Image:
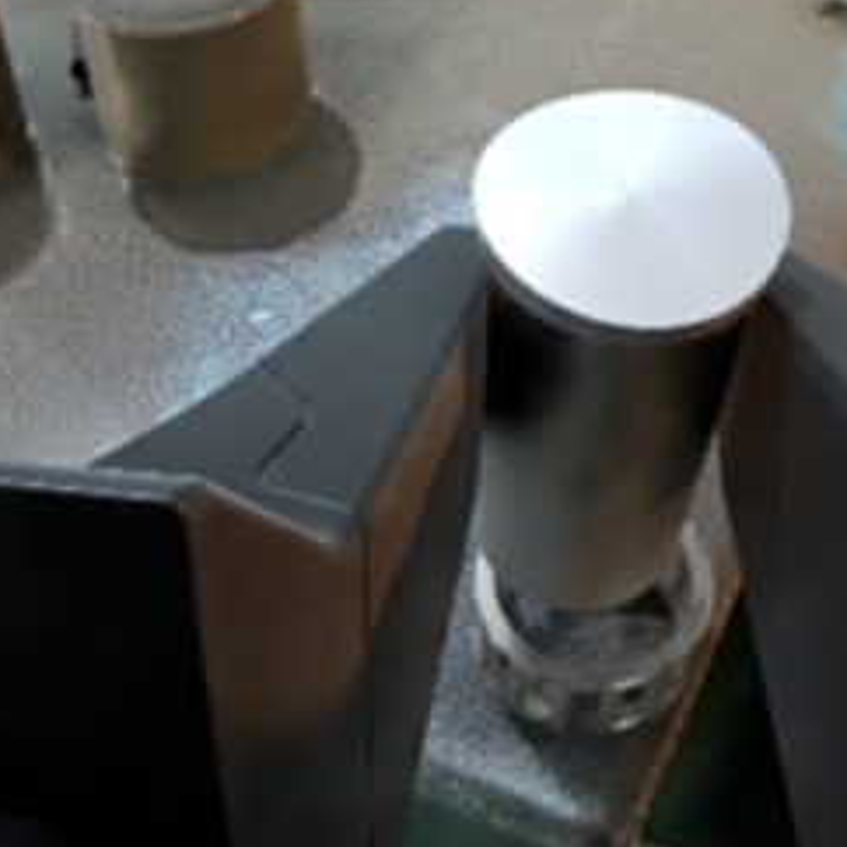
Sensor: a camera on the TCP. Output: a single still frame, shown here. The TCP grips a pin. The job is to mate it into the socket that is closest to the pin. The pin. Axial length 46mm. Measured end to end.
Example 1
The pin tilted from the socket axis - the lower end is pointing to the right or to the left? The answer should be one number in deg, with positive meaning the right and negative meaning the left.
-1
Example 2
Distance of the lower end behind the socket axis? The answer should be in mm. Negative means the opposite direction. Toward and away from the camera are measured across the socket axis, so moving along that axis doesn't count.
0.2
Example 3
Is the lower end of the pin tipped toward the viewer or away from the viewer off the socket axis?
Away
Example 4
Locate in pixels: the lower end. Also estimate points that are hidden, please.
[576, 519]
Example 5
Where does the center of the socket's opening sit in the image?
[593, 578]
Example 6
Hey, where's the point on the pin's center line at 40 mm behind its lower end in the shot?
[624, 249]
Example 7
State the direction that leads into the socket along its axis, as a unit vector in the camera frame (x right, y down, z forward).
[-0.01, 0.71, 0.70]
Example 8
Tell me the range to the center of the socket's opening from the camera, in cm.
13.5 cm
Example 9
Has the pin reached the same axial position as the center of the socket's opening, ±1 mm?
No
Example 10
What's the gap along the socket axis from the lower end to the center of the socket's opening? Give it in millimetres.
10.9 mm
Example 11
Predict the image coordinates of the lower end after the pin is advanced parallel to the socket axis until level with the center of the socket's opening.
[569, 573]
